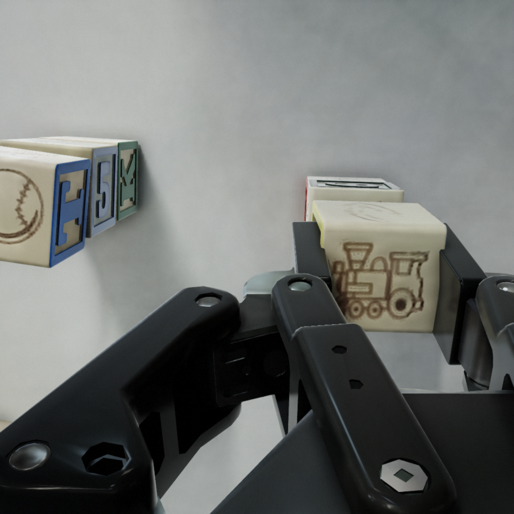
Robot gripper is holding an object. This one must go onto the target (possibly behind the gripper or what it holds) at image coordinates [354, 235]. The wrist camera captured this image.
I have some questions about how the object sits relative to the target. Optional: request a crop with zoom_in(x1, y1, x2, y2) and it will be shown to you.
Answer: zoom_in(230, 190, 440, 400)
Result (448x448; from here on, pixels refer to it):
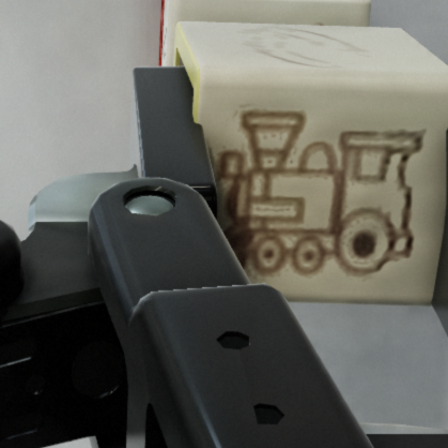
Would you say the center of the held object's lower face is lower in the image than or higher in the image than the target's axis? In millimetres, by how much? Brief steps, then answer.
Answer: Leading end at (279, 125), target at (264, 97)
Gap along the axis ≈ 20.2 mm
Pushed straight on, it lands at (266, 99)
Its miss has a component of 1.6 px down in the image
Scale that way ≈ 6.58 px/mm
Offset = 1.6 / 6.58 = 0.2 mm
=> lower, 0.2 mm
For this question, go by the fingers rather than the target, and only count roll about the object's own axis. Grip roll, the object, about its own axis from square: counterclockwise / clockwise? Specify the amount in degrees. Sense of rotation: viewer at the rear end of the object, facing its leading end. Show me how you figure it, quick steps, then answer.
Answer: Across its leading end, its midline runs from (169, 121) to (390, 128)
Square in the fingers, that would run from (169, 124) to (390, 125)
So it's rolled about 2° clockwise
=> clockwise, 2°
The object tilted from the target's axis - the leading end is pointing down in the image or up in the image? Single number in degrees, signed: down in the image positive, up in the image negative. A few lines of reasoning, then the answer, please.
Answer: Leading end at (279, 125)
20 mm back along its center line: (306, 169)
If it were straight, that would be at (297, 157)
The difference has a component of 13.0 px down in the image
At about 8.11 px/mm, that's 13.0 / 8.11 = 1.6 mm
Its rear end leans asin(1.6 / 20) = 5° that way, so its leading end points up in the image
=> -5
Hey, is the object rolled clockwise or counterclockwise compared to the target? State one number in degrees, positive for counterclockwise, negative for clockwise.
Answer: 0
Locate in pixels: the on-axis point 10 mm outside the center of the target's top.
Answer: (270, 109)
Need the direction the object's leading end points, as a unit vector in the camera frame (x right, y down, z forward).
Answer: [0.00, -0.28, 0.96]
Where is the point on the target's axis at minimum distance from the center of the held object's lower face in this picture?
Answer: (278, 123)
